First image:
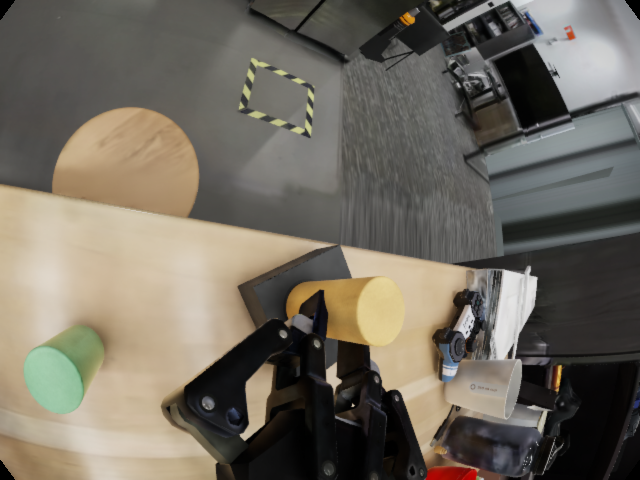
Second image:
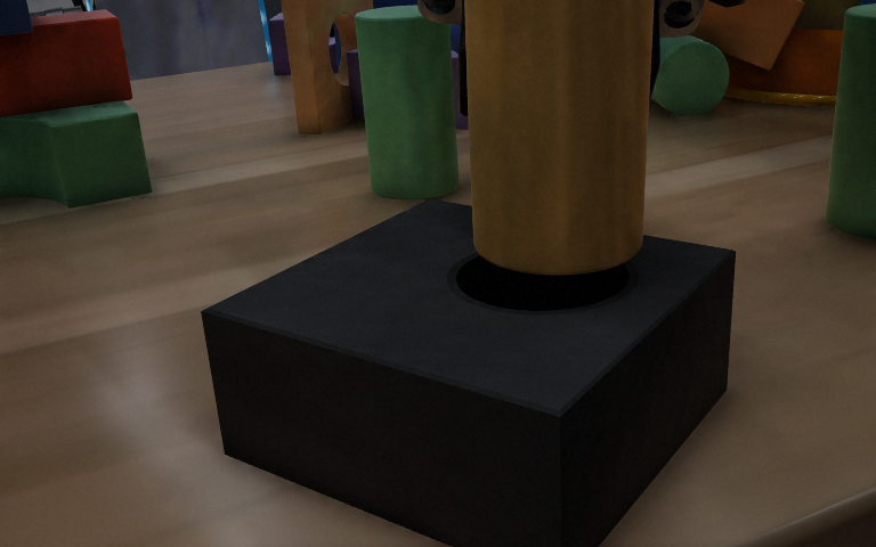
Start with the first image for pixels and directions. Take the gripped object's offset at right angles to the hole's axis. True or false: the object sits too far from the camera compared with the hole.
False
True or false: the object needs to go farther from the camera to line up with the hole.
True
